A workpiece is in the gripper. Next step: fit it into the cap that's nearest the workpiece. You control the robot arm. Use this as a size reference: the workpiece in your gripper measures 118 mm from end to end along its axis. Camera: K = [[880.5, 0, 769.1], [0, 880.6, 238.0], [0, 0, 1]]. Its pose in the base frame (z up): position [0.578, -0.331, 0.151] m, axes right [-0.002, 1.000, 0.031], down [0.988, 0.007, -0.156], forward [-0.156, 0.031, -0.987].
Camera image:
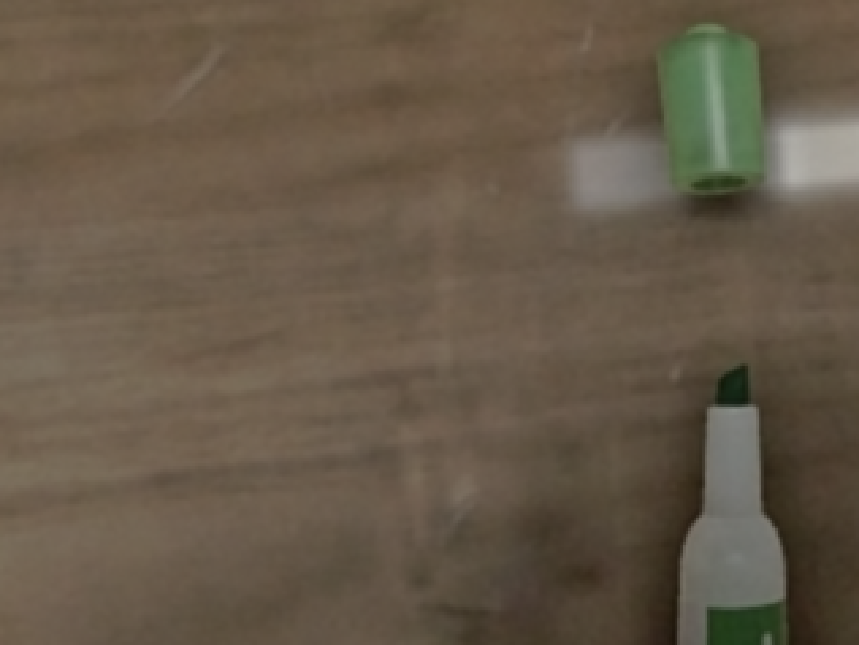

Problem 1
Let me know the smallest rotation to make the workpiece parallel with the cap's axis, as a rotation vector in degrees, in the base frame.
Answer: [0, 0, 5]
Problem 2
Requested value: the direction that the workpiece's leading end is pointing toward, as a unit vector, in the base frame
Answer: [-1.00, -0.01, -0.01]
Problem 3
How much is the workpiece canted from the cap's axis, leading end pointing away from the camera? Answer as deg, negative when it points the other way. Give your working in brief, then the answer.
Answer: If it were straight, the workpiece would be seen about 89° from end-on
It's seen about 89° from end-on
Its tail end leans 89 - 89 = 0°
So: 0
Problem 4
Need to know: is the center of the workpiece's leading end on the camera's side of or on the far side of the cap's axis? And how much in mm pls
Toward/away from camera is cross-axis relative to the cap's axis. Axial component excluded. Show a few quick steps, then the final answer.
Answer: Leading end at (737, 364), cap at (719, 183)
Gap along the axis ≈ 29.7 mm
Pushed straight in, it lands at (721, 182)
Its miss has a component of 0.4 px towards the camera
Scale that way ≈ 1.36 px/mm
Offset = 0.4 / 1.36 = 0.3 mm
So: Camera's side, 0.3 mm
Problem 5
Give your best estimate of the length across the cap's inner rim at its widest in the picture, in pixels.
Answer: 57 px
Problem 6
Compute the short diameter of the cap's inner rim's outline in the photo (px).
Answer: 13 px
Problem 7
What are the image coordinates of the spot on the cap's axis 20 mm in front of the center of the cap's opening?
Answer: (729, 303)
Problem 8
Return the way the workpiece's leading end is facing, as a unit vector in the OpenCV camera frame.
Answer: [-0.01, -0.99, 0.16]
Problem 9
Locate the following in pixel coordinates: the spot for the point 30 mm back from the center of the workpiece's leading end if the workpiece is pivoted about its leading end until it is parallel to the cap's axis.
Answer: (755, 559)
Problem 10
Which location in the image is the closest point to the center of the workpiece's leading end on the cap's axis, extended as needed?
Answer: (735, 364)
